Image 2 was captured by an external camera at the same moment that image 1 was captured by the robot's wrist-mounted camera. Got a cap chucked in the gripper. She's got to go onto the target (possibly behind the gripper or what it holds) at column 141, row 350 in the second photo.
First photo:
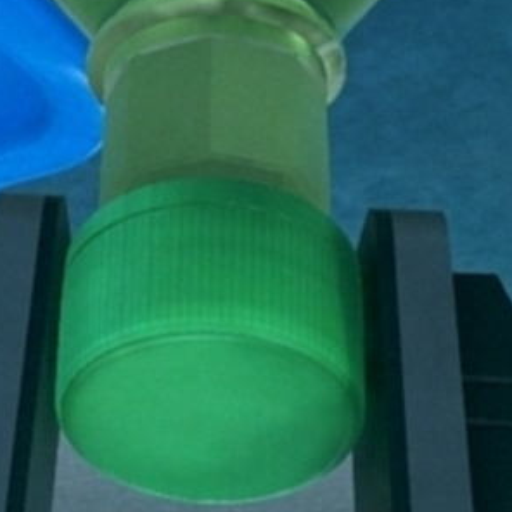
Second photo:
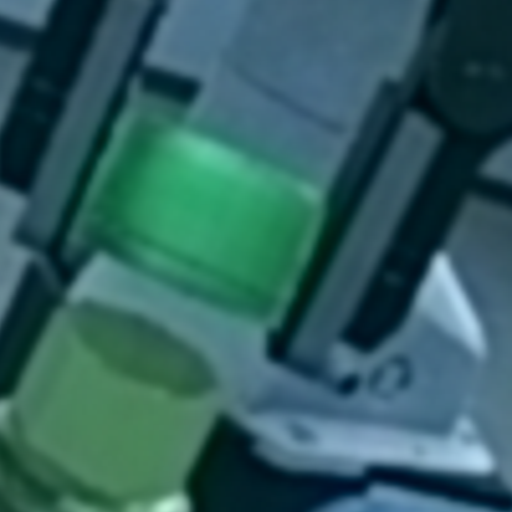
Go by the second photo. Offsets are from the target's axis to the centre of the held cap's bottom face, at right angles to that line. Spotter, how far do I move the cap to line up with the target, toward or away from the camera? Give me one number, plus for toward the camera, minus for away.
+3 mm

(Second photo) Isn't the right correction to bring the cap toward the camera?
Yes

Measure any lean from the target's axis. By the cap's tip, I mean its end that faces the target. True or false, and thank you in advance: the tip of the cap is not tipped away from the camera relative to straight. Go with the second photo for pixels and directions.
True
